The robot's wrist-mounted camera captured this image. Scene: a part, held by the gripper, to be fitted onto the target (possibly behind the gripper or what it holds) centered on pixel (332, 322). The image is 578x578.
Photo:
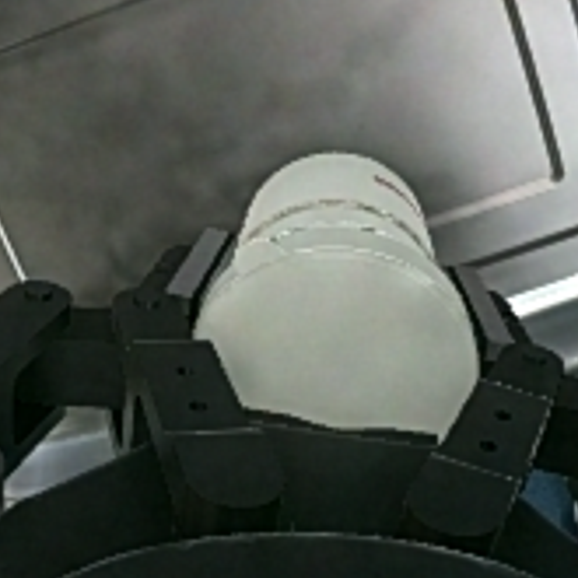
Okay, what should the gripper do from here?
Shift the part 2.0 mm away from the camera. Then slide it straight on.
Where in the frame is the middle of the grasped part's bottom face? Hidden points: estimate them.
[332, 355]
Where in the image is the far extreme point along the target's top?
[329, 412]
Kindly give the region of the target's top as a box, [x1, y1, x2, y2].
[223, 221, 441, 412]
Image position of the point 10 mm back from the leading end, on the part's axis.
[332, 382]
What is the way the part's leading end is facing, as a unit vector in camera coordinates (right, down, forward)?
[0.10, -0.23, 0.97]
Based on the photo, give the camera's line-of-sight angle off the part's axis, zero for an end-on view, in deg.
30°
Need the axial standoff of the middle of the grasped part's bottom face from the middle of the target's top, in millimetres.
16.9 mm
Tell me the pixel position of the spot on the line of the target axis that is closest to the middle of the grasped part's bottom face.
[331, 363]
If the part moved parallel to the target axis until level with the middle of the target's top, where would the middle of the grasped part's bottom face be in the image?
[333, 313]
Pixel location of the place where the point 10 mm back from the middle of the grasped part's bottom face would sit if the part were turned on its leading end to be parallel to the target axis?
[332, 382]
